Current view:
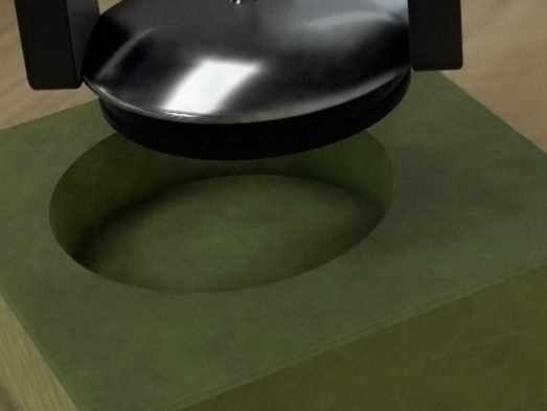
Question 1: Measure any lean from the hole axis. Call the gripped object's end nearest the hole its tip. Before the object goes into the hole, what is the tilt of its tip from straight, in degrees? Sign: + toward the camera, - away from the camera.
+2°
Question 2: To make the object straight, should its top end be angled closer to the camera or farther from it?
It should be angled closer to the camera.
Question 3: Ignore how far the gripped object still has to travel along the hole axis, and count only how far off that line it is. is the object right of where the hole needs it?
yes
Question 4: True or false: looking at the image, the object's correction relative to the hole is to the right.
False
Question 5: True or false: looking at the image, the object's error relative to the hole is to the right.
True
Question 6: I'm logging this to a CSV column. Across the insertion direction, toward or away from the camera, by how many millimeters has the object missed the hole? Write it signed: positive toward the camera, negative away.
5.2
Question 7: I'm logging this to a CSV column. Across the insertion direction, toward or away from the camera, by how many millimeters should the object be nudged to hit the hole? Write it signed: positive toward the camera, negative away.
-5.2
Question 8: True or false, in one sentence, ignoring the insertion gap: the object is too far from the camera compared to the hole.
False, it is not too far from the camera.
